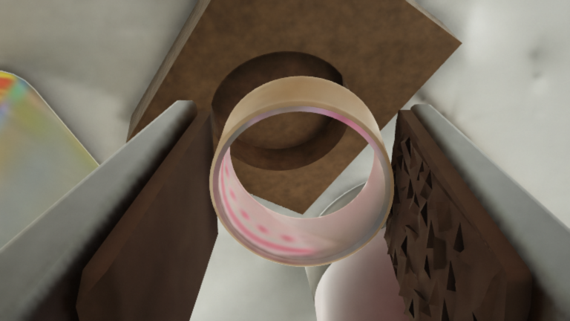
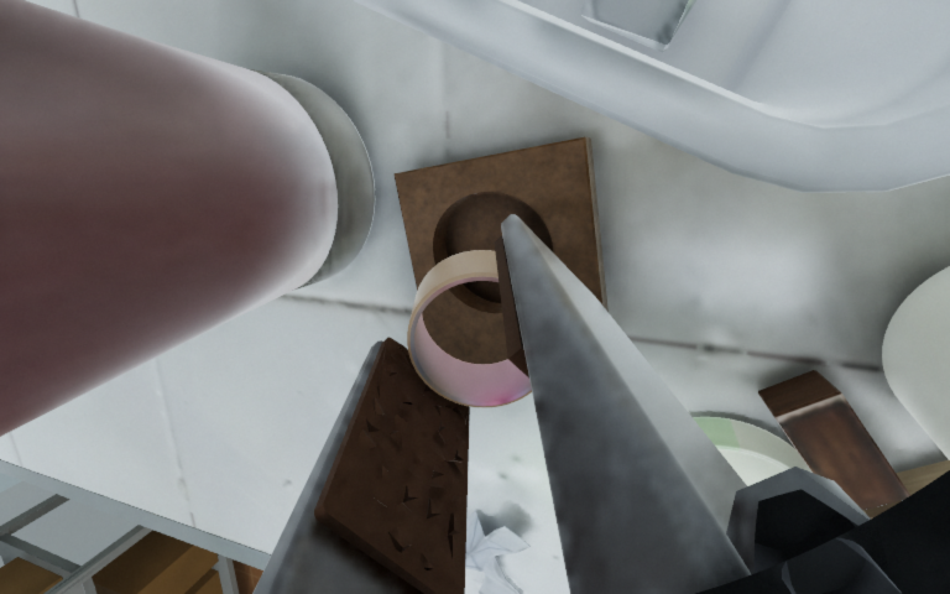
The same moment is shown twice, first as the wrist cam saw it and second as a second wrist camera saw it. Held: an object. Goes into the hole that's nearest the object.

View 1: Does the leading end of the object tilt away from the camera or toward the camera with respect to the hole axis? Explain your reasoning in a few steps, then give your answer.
Leading end at [300, 155]
10 mm back along its center line: [300, 177]
If it were straight, that would be at [309, 190]
The difference has a component of 12.6 px toward the camera
At about 4.03 px/mm, that's 12.6 / 4.03 = 3.1 mm
Its back end leans asin(3.1 / 10) = 18° that way, so its leading end points away from the camera
=> Away
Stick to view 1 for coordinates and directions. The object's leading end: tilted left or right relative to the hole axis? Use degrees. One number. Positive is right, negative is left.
7
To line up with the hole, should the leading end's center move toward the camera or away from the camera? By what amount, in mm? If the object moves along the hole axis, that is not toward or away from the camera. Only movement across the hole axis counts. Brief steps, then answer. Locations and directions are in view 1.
View 1: leading end at [300, 155], hole at [281, 117]
View 2: leading end at [482, 311], hole at [490, 253]
Let g be the gap along the axis, d the offset away from view 1's camera, and s the offset to the right in view 1
s ≈ 2.1 mm
In view 1 it looks 8.2 mm out along the axis: 0.57 g + 0.82 d - 0.01 s = 8.2
In view 2 it looks 10.6 mm across the axis (down is positive): -0.93 d + 0.38 s = 10.6
Solving: g = 29.6 mm, d = -10.5 mm
=> Away, 10.5 mm
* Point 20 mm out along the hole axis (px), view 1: [293, 166]
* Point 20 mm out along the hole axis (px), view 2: [466, 268]
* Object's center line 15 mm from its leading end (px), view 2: [482, 340]
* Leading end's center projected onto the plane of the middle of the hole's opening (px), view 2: [515, 280]
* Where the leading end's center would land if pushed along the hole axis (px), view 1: [281, 80]
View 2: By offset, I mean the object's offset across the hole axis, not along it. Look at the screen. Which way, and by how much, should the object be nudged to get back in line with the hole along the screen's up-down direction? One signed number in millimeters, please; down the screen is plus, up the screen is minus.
-7.6 mm
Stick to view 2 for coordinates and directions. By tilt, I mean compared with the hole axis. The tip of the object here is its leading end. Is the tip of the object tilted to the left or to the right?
The tip is tilted to the left.
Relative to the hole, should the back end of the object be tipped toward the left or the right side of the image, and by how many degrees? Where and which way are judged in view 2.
Toward the left side, 19 degrees
